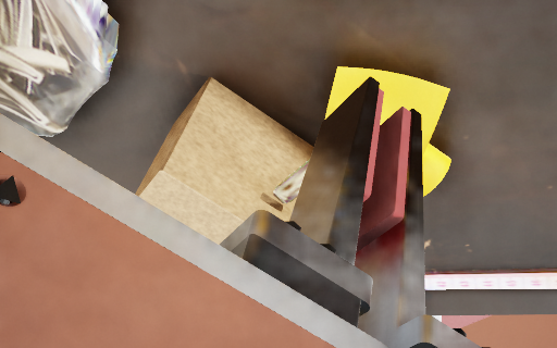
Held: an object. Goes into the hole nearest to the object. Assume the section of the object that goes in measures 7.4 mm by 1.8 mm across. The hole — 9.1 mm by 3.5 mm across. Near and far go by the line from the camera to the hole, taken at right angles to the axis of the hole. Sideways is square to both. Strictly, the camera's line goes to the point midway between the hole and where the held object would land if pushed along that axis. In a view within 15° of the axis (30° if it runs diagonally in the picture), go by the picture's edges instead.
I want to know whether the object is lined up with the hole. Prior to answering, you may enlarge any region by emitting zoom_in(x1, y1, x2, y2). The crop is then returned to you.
zoom_in(250, 120, 360, 230)
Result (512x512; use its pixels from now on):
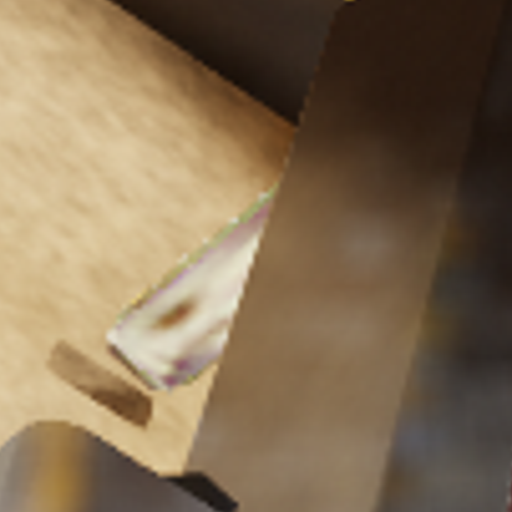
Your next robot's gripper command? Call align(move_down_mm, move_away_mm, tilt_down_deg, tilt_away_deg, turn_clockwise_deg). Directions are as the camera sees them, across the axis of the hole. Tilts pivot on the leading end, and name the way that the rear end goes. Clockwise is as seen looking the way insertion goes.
align(-0.6, -0.2, -2, 4, -13)
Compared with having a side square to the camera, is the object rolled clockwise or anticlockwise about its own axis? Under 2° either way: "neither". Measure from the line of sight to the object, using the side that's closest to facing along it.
Anticlockwise
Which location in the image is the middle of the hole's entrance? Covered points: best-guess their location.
(100, 385)
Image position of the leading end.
(131, 367)
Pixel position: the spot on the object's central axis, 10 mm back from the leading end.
(206, 306)
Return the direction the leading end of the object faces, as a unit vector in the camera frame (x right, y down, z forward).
[-0.53, 0.46, 0.71]
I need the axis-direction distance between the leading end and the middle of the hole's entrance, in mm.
3.2 mm
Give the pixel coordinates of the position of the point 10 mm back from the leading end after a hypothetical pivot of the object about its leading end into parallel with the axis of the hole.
(208, 297)
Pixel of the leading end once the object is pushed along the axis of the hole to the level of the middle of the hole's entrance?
(107, 389)
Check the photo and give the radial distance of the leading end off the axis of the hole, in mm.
0.6 mm
